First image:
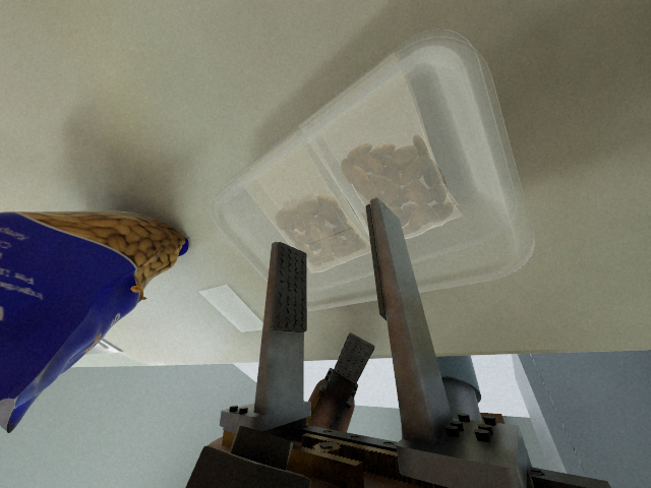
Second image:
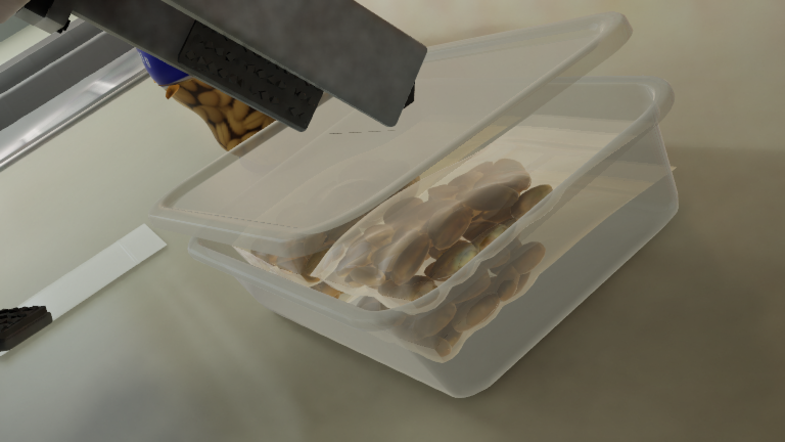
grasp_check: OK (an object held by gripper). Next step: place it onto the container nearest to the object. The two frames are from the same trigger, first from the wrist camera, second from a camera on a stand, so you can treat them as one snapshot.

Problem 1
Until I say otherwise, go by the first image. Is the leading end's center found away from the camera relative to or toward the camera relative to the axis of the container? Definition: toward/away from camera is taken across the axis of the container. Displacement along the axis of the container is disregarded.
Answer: away

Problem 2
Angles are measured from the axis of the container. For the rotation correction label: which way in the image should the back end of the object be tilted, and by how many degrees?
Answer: Right, 5°

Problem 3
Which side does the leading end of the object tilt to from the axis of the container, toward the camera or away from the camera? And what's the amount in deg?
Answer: 1 deg toward

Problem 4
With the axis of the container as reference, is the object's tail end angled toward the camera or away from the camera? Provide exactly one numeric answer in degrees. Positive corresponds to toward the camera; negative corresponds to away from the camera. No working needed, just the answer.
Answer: -1
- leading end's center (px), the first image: (342,230)
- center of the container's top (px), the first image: (348,211)
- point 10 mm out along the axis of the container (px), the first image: (346,219)
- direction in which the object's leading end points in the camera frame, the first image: [0.31, -0.60, 0.74]
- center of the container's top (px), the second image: (395,171)
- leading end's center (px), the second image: (359,136)
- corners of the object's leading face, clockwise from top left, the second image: (138,223), (380,65), (668,14), (321,266)
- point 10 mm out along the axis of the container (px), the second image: (380,146)
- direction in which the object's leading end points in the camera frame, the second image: [0.47, 0.83, 0.29]
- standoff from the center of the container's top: 15.7 mm
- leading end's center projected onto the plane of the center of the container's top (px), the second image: (382,176)
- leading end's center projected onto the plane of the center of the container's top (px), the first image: (346,217)
